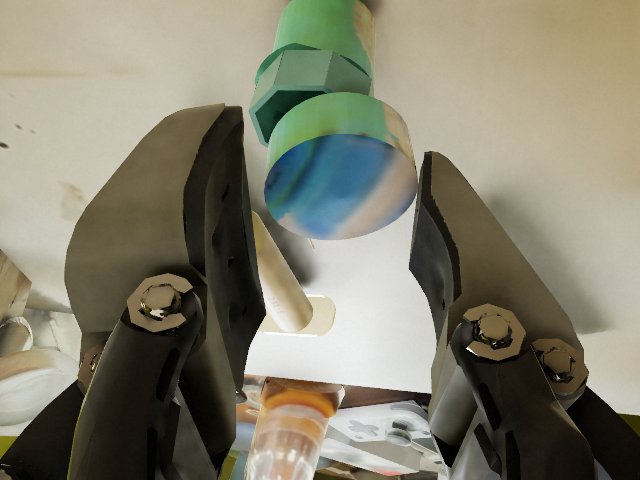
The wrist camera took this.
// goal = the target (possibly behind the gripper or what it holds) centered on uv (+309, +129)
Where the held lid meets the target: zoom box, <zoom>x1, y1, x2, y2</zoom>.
<zoom>160, 0, 490, 330</zoom>
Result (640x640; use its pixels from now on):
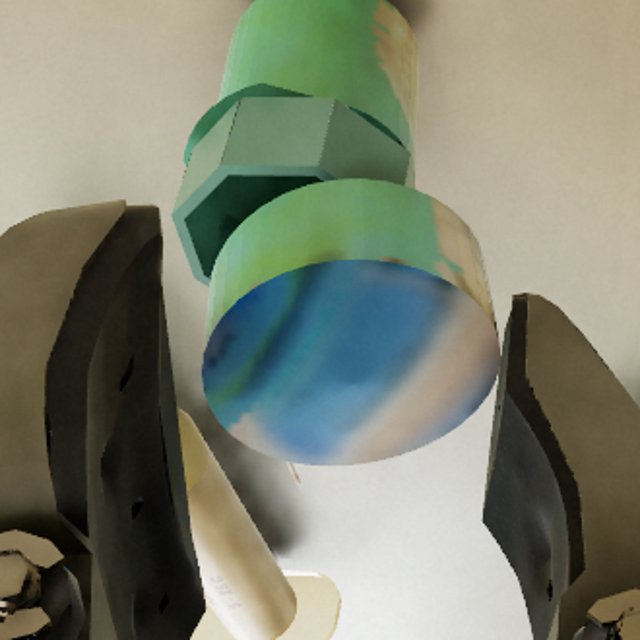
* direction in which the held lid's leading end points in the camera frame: [0.04, -0.76, 0.64]
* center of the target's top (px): (290, 252)

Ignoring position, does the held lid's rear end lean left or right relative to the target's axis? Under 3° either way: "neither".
right

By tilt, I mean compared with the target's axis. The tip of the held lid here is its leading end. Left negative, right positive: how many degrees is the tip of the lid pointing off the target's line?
-6°
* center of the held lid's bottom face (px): (345, 293)

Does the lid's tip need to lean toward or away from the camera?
It needs to lean toward the camera.
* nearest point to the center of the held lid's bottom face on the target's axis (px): (282, 283)
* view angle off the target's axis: 50°
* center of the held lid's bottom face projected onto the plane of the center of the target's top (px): (351, 262)
